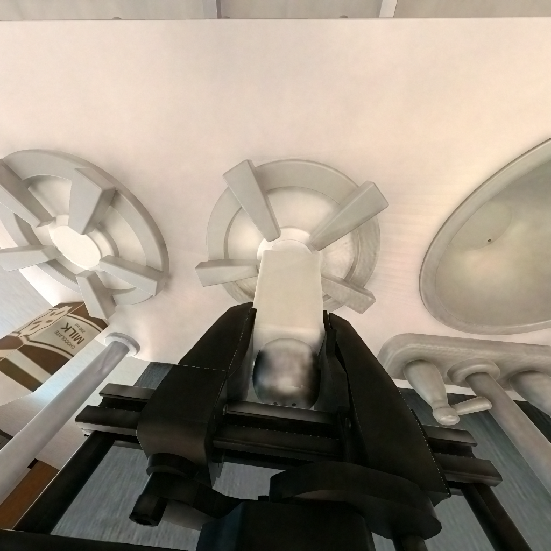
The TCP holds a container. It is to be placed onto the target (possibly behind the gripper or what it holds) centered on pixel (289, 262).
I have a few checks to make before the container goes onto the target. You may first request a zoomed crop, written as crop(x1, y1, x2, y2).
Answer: crop(140, 180, 420, 460)
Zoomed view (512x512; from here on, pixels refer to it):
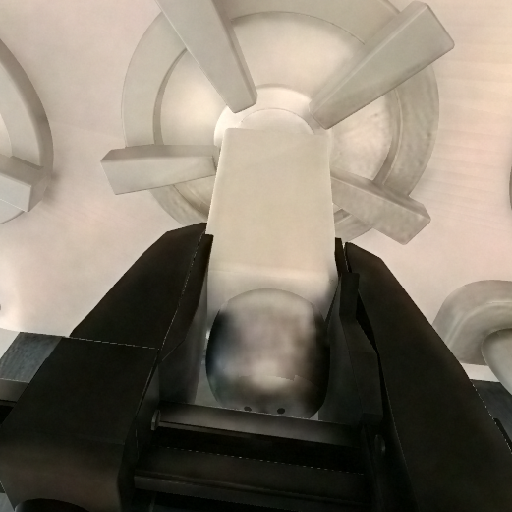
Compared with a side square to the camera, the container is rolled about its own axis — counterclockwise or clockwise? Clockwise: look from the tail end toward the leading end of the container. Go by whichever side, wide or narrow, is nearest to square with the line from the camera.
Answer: Clockwise
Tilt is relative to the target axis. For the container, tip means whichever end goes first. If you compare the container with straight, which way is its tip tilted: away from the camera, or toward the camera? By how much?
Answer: Toward the camera, 4 degrees
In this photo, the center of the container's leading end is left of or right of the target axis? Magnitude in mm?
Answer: 0.0 mm
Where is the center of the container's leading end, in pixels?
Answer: (271, 173)
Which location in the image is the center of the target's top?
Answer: (272, 150)
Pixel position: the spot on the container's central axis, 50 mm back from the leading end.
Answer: (264, 290)
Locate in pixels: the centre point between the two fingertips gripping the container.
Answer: (266, 269)
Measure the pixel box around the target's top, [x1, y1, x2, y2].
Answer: [229, 108, 317, 187]
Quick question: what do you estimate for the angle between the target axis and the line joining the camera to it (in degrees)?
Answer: 28°
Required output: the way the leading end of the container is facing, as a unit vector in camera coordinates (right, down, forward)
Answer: [0.09, -0.58, 0.81]
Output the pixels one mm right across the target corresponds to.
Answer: 2.4
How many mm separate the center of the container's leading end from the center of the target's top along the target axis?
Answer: 18.2 mm
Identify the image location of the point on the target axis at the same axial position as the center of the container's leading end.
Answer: (271, 174)
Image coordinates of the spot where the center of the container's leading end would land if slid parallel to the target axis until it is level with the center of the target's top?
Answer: (272, 149)
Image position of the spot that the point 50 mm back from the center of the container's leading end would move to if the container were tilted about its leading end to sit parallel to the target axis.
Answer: (264, 282)
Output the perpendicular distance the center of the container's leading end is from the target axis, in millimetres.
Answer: 0.6 mm
